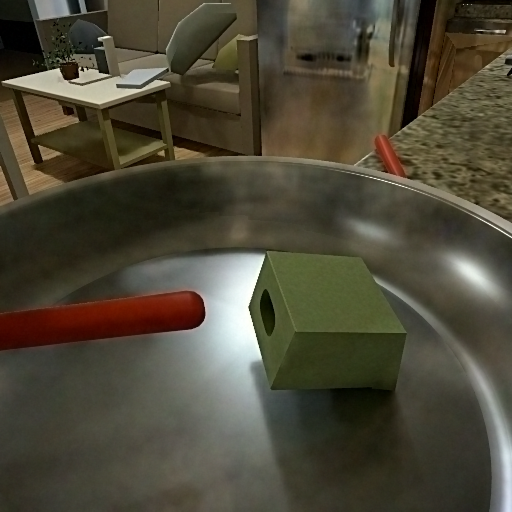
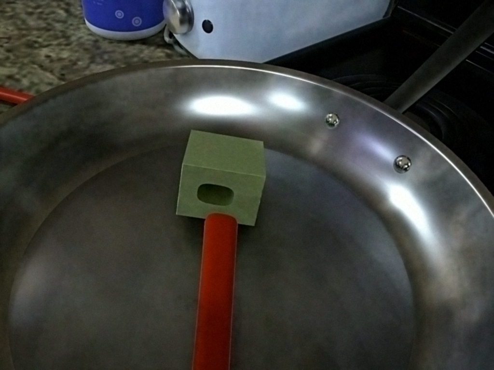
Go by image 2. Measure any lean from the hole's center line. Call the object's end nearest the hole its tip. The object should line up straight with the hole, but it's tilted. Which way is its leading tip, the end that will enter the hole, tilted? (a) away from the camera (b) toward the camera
b
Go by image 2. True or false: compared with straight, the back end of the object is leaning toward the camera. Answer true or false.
false
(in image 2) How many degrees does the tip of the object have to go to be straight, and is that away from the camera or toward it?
11°, away from the camera
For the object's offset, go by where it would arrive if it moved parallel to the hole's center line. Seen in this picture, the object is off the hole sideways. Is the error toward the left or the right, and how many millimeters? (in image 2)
Toward the right, 4.4 mm
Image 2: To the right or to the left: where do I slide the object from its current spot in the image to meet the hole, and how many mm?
To the left, 4.4 mm
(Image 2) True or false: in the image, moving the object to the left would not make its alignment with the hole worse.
True
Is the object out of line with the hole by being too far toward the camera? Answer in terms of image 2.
Yes
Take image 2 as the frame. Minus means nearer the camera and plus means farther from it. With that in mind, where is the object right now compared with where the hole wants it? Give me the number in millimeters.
-5.3 mm
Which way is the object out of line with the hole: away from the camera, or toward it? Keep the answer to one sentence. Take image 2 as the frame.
It is out of line toward the camera.
